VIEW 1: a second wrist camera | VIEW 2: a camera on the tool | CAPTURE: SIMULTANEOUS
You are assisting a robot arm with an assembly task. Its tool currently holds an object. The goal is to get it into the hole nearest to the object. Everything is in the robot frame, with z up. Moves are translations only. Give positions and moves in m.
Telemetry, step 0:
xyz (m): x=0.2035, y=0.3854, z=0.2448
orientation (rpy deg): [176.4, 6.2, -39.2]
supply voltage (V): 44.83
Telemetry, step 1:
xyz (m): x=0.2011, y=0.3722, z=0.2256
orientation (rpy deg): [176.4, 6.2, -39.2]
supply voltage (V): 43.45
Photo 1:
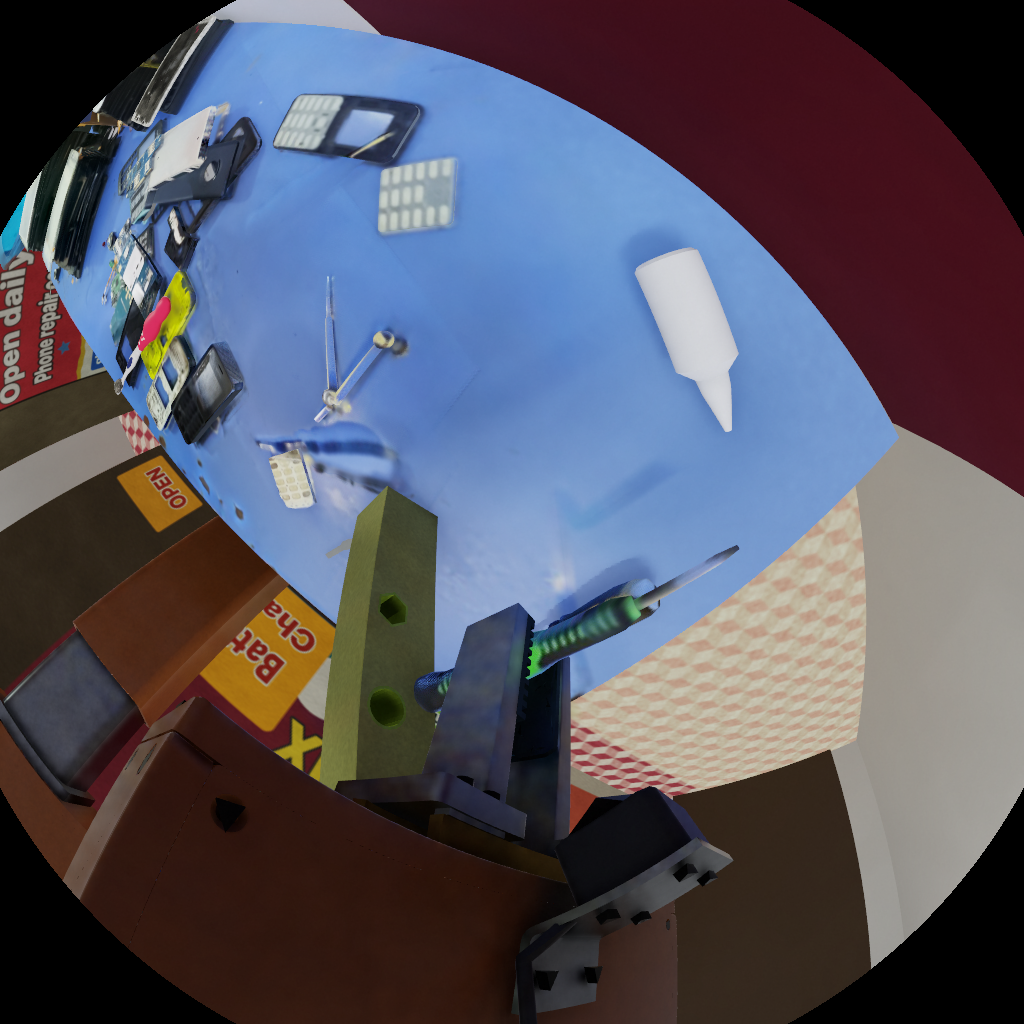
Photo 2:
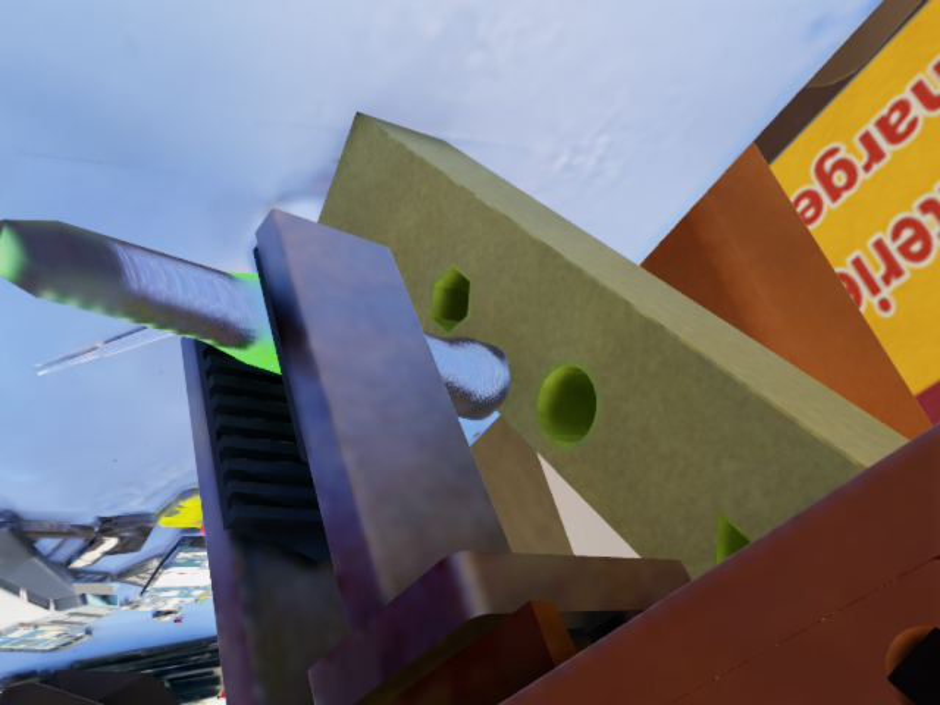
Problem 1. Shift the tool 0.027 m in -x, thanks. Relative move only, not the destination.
x=-0.0270, y=0.0000, z=0.0000
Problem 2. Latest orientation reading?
[176.4, 6.2, -39.2]
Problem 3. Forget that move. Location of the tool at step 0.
x=0.2035, y=0.3854, z=0.2448
